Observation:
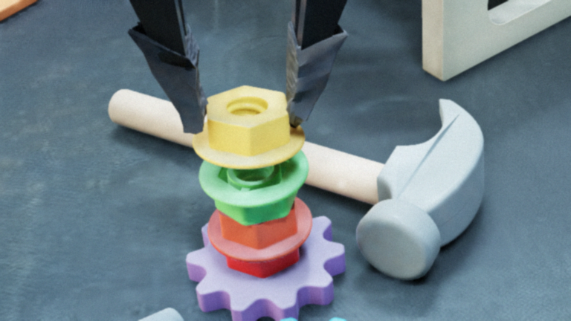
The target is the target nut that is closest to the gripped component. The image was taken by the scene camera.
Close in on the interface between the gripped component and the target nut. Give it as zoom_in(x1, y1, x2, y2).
zoom_in(110, 90, 340, 320)
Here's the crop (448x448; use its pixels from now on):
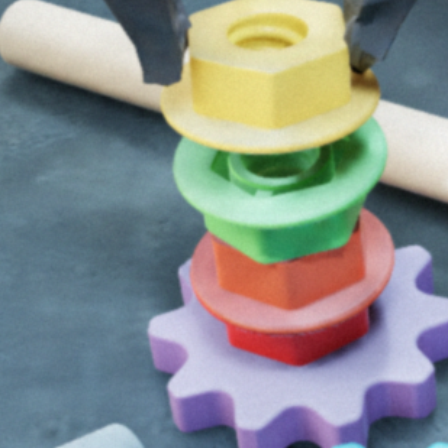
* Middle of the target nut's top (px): [279, 151]
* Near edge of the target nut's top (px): [288, 221]
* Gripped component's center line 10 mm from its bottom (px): [267, 44]
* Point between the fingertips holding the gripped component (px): [269, 75]
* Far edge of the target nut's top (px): [271, 87]
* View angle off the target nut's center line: 51°
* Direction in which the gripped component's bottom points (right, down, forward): [0.03, 0.86, 0.51]
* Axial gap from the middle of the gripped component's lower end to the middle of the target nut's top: 11 mm
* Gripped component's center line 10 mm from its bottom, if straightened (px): [263, 49]
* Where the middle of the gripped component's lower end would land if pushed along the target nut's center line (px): [277, 153]
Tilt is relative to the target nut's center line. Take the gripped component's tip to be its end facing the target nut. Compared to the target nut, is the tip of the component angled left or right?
Left.
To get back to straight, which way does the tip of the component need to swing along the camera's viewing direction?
Away from the camera
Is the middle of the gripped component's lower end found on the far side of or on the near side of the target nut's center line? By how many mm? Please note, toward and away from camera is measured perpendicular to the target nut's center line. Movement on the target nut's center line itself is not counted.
0 mm
